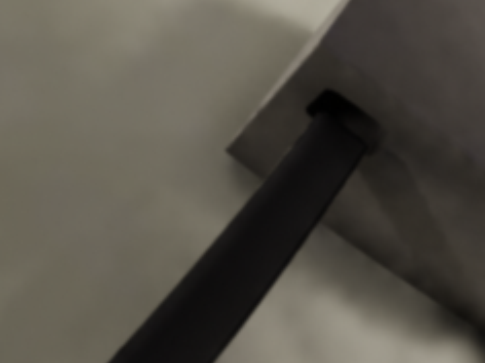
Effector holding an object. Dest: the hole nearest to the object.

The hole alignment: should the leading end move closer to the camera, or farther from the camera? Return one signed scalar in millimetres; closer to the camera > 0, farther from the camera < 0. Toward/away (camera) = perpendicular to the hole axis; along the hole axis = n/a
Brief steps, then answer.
Leading end at (339, 134), hole at (349, 124)
Gap along the axis ≈ 3.3 mm
Pushed straight in, it lands at (351, 117)
Its miss has a component of 6.5 px closer to the camera
Scale that way ≈ 3.35 px/mm
Offset = 6.5 / 3.35 = 1.9 mm
Answer: -1.9

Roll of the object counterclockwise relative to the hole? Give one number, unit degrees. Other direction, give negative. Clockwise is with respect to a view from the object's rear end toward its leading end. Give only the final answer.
6

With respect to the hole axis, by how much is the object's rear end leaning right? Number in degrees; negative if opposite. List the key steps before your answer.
Leading end at (339, 134)
30 mm back along its center line: (208, 304)
If it were straight, that would be at (217, 309)
The difference has a component of 10.2 px left
At about 8.09 px/mm, that's 10.2 / 8.09 = 1.3 mm
Its rear end leans asin(1.3 / 30) = 2° that way, so its leading end points right
Answer: -2
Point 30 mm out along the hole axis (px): (232, 292)
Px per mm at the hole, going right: 6.8
